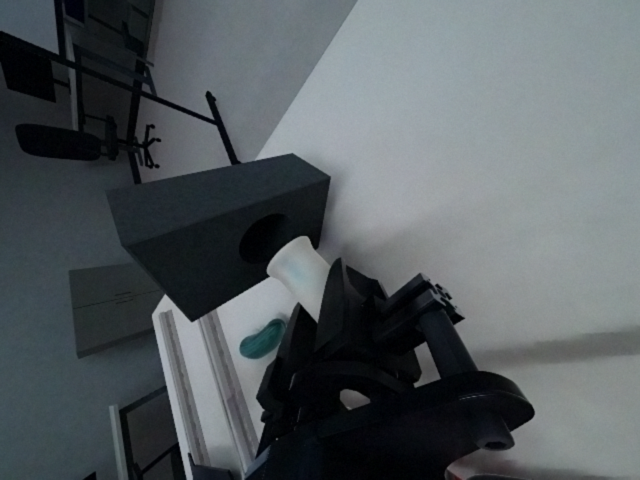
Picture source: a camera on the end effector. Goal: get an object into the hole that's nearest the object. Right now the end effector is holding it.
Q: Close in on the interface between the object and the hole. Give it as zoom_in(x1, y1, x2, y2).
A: zoom_in(200, 190, 330, 320)
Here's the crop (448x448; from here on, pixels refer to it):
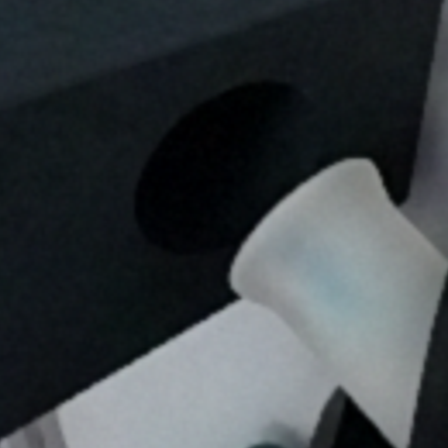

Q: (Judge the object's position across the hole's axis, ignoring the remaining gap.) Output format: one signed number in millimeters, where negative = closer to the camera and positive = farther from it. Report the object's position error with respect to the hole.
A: 8.9

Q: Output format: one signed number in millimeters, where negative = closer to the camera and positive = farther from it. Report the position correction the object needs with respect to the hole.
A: -8.9

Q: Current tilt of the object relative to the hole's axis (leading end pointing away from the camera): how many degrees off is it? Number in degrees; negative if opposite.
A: -13.2

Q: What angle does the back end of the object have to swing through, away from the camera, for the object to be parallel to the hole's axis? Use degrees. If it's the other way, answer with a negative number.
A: -13.2
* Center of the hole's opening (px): [238, 172]
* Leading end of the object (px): [303, 223]
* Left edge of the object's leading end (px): [232, 287]
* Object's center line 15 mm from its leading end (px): [365, 290]
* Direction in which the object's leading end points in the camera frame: [-0.69, -0.68, 0.25]
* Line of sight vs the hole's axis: 51.7 degrees
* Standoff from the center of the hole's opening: 9.4 mm
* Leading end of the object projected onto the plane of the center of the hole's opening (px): [270, 188]
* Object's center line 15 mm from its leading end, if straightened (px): [361, 284]
